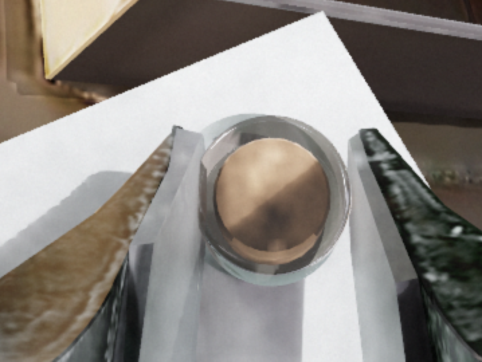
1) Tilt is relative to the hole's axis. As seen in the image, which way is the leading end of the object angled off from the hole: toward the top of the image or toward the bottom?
top

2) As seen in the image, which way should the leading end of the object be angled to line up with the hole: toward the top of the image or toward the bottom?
bottom

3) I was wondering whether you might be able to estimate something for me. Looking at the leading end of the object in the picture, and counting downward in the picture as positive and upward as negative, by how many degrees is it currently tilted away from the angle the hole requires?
-6.3°

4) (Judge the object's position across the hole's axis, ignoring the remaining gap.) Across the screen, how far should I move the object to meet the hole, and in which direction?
1.7 mm to the left

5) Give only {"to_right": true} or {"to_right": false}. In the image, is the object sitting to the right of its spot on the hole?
{"to_right": true}

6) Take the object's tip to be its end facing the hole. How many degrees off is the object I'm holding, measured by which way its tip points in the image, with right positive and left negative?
10.7°

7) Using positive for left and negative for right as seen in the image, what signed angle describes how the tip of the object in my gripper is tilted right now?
-10.7°

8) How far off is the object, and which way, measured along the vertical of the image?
4.0 mm toward the bottom
